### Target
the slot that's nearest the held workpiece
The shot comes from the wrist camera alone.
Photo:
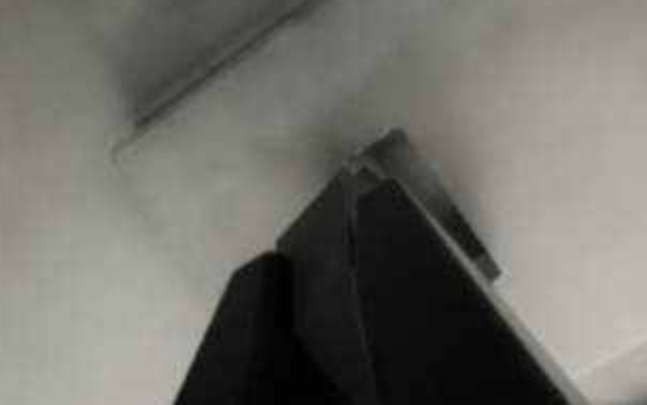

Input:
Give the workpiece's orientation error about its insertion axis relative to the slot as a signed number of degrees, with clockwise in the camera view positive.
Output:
-13°
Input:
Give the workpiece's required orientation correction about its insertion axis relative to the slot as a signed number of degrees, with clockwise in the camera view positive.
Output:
13°
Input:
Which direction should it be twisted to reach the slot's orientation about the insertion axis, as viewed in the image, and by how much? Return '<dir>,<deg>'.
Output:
clockwise,13
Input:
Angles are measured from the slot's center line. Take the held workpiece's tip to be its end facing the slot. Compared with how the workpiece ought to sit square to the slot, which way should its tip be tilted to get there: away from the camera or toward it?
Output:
Toward it
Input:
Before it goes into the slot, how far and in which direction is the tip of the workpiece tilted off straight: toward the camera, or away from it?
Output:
2° away from the camera
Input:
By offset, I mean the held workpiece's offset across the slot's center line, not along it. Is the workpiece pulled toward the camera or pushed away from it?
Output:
pushed
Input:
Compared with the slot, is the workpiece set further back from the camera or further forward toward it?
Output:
Further back
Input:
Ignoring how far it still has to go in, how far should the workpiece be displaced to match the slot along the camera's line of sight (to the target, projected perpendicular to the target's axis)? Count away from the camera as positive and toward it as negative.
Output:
-2.6 mm
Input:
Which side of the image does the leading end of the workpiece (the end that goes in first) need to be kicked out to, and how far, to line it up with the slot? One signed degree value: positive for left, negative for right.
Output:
2°
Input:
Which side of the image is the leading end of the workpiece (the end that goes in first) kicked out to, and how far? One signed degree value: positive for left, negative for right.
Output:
-2°
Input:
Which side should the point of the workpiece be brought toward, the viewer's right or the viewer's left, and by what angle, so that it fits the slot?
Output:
The viewer's left, 2°
